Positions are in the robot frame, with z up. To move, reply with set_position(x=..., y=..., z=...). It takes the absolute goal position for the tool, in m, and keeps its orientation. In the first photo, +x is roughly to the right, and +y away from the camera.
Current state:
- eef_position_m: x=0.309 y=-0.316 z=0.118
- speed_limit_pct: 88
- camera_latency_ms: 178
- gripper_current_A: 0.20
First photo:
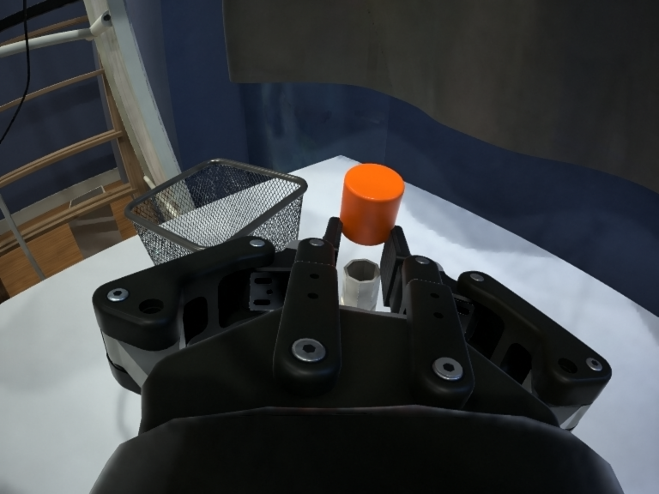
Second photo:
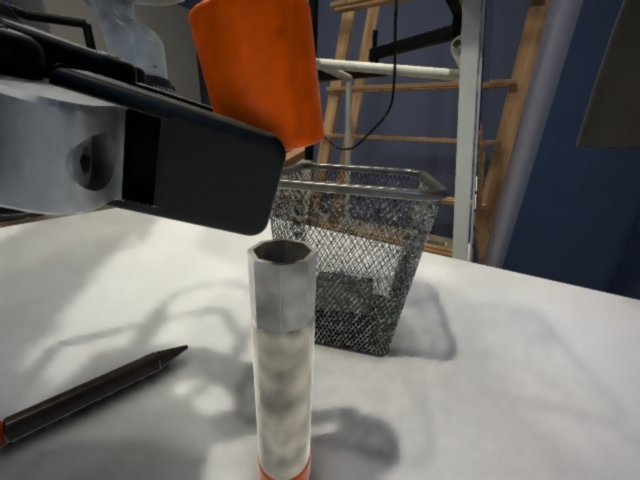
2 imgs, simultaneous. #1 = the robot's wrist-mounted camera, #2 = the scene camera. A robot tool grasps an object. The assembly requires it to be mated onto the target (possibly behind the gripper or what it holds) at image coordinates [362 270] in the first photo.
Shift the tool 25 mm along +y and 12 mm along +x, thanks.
set_position(x=0.321, y=-0.291, z=0.118)

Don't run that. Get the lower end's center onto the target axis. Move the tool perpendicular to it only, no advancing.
set_position(x=0.310, y=-0.314, z=0.118)
